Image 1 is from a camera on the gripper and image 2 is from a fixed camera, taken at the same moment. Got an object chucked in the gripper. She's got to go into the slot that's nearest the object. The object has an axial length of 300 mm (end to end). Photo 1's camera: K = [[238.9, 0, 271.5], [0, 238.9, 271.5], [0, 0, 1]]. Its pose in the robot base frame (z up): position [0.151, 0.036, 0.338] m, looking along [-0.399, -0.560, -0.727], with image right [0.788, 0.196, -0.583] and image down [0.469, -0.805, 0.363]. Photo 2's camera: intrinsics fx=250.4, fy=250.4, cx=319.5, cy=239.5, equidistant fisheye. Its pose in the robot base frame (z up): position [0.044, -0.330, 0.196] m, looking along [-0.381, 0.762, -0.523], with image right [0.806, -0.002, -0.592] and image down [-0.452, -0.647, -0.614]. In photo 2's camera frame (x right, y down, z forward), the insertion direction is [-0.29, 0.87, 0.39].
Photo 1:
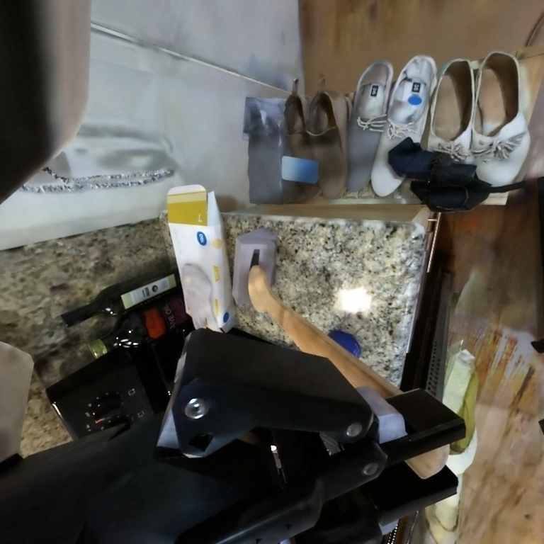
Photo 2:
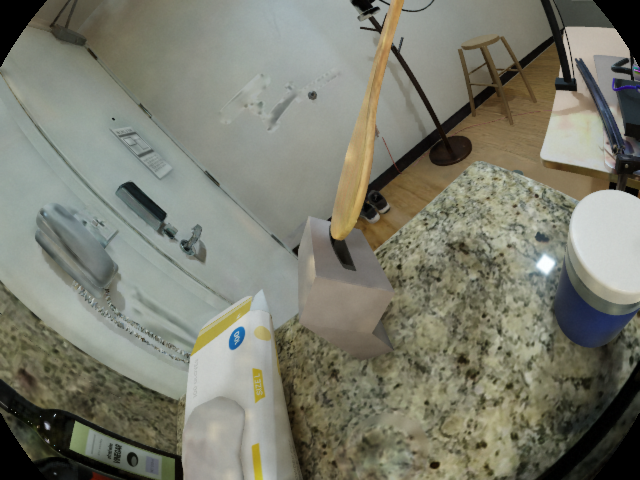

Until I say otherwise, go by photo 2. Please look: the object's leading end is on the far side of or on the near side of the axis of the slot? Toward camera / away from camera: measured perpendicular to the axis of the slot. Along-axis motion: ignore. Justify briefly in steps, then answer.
Photo 2: leading end at x=334, y=237, slot at x=338, y=243
Photo 1: leading end at x=249, y=281, slot at x=253, y=272
Let g be the gap along the axis, d the offset away from photo 2's camera, and s the offset to the right in photo 2
s ≈ -4.3 mm
In photo 2 it looks 2.8 mm out along the axis: 0.92 g + 0.38 d = 2.8
In photo 1 it looks -12.2 mm across the axis (right is positive): 0.82 d + 0.58 s = -12.2
Solving: g = 7.9 mm, d = -11.8 mm
Answer: near side
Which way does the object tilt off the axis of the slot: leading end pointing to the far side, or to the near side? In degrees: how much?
near side, 8°
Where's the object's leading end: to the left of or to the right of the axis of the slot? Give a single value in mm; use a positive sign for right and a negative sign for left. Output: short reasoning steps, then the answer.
Leading end at x=334, y=237, slot at x=338, y=243
Gap along the axis ≈ 8.0 mm
Pushed straight in, it lands at x=331, y=247
Its miss has a component of 5.5 px left
Scale that way ≈ 1.3 px/mm
Offset = 5.5 / 1.3 = 4.2 mm
Answer: -4.2
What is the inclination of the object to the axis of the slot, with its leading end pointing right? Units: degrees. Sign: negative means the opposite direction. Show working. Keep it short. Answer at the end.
Leading end at x=334, y=237
50 mm back along its center line: x=353, y=171
If it were straight, that would be at x=357, y=173
The difference has a component of 4.5 px left
At about 1.44 px/mm, that's 4.5 / 1.44 = 3.1 mm
Its back end leans asin(3.1 / 50) = 4° that way, so its leading end points right
Answer: 4
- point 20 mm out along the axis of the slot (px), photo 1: x=257, y=277
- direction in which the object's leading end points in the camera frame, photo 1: [-0.33, -0.21, 0.92]
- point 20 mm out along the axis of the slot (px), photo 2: x=347, y=220
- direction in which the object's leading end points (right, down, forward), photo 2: [-0.26, 0.93, 0.25]
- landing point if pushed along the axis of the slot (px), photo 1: x=248, y=279
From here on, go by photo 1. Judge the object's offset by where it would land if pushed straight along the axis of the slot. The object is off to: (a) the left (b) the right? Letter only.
a
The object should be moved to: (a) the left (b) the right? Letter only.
b
